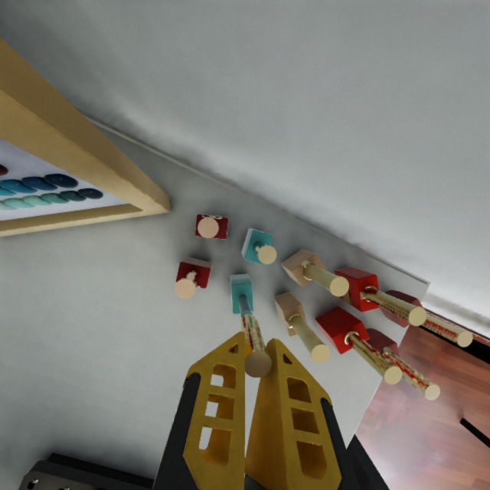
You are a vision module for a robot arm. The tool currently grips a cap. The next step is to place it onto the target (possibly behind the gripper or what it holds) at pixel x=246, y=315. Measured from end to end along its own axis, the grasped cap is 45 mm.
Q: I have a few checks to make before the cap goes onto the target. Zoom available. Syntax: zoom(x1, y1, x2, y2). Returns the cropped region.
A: zoom(210, 280, 310, 380)
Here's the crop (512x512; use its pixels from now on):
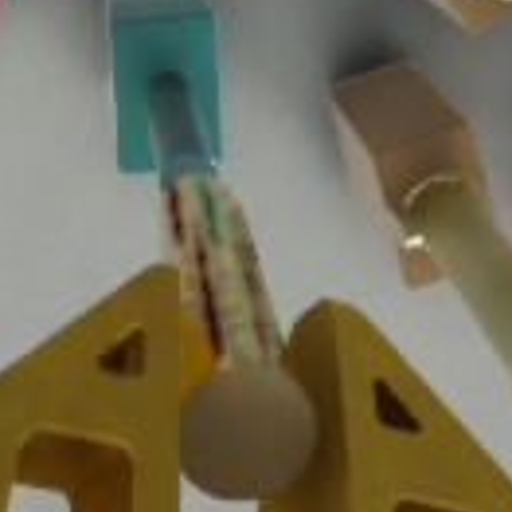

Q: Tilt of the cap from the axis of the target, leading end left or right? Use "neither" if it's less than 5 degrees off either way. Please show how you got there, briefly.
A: Leading end at (197, 215)
30 mm back along its center line: (225, 344)
If it were straight, that would be at (227, 339)
The difference has a component of 3.8 px left
At about 8.77 px/mm, that's 3.8 / 8.77 = 0.4 mm
Its rear end leans asin(0.4 / 30) = 1° that way, so its leading end points right
Final answer: neither

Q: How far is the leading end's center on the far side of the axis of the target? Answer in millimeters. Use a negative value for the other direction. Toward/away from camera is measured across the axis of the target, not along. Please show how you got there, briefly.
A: Leading end at (197, 215), target at (188, 182)
Gap along the axis ≈ 14.5 mm
Pushed straight on, it lands at (186, 171)
Its miss has a component of 10.9 px to the near side
Scale that way ≈ 6.13 px/mm
Offset = 10.9 / 6.13 = 1.8 mm
Final answer: -1.8

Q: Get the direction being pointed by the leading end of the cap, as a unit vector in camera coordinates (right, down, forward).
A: [-0.09, -0.12, 0.99]

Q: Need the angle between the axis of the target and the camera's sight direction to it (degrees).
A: 25
